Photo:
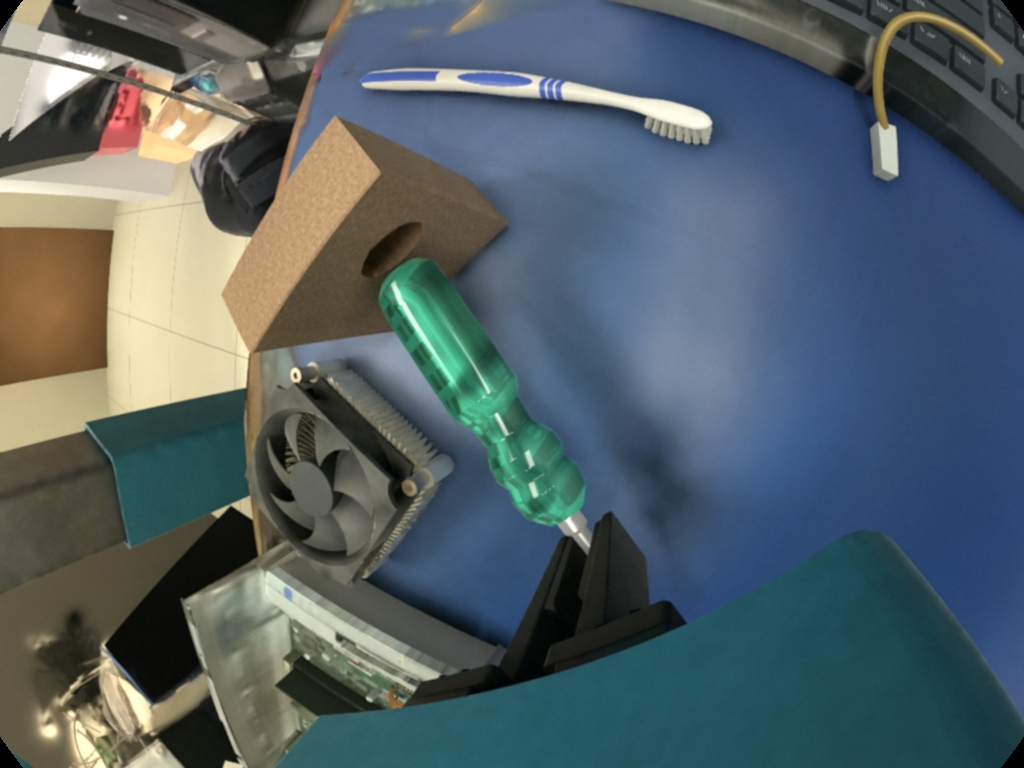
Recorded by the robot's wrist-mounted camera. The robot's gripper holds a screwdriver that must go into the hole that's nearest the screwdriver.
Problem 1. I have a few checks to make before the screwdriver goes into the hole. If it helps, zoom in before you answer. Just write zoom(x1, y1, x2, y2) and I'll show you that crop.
zoom(280, 120, 620, 460)
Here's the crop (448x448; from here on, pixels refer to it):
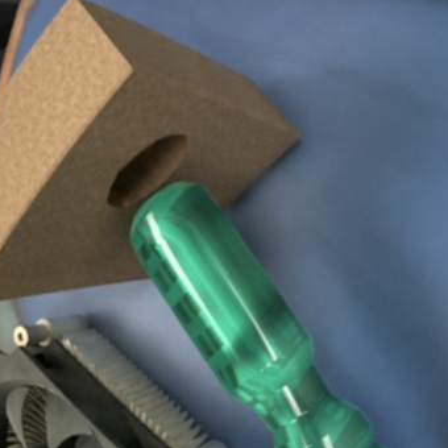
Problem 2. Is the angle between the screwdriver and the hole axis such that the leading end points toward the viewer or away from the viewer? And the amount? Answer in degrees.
4 degrees toward
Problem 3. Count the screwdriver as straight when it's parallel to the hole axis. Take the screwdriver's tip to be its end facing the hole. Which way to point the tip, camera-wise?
Away from the camera.
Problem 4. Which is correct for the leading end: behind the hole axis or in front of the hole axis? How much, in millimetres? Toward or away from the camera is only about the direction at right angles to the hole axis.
9.1 mm behind
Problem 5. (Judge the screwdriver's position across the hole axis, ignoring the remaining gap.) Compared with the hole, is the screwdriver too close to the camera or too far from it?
Too far
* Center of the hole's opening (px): [147, 171]
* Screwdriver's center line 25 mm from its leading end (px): [212, 280]
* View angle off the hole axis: 62 degrees
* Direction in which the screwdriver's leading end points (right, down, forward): [-0.58, -0.81, 0.01]
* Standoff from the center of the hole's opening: 4.7 mm
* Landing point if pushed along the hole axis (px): [148, 190]
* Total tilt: 4 degrees
